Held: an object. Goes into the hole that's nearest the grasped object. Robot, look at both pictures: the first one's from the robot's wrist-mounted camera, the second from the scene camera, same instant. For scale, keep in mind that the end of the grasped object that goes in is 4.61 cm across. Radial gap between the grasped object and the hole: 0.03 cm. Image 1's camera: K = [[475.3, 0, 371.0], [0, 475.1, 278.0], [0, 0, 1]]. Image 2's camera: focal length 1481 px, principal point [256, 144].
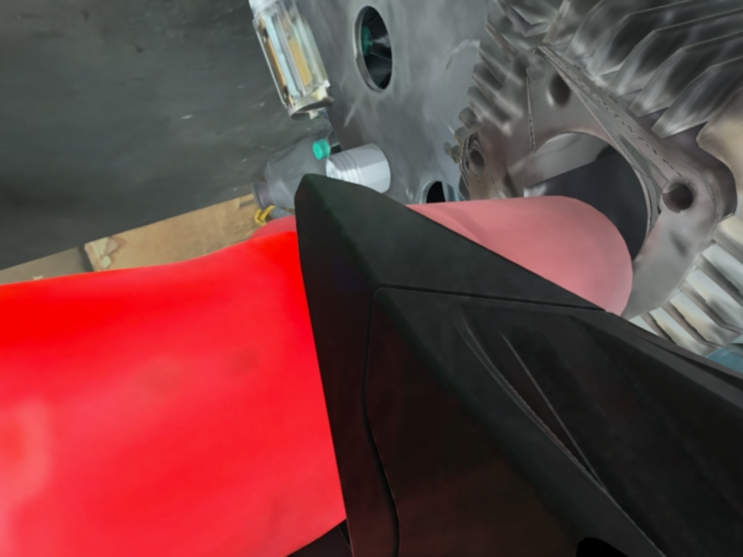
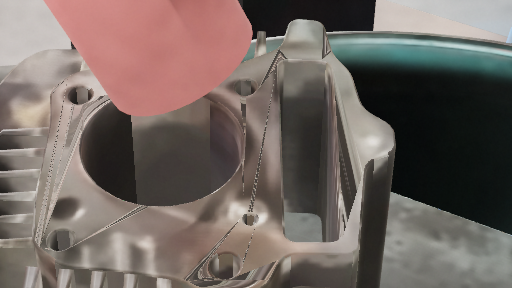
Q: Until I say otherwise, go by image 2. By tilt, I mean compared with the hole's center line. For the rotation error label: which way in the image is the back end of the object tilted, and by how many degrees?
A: Left, 25.5°
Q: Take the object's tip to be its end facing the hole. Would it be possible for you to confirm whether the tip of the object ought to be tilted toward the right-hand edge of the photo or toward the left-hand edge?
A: It ought to be tilted toward the left-hand edge.
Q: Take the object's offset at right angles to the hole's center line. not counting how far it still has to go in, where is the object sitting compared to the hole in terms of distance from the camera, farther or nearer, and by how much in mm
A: farther, 13.2 mm
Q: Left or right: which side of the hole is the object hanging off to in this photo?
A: right
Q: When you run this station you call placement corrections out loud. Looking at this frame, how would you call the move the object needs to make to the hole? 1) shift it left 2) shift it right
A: 1
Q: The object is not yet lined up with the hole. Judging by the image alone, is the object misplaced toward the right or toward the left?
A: Toward the right
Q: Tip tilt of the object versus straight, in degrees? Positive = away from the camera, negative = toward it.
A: -9.4°
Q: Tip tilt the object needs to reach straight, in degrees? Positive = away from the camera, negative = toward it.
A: +9.4°
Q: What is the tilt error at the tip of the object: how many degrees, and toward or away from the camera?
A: 9.4° toward the camera
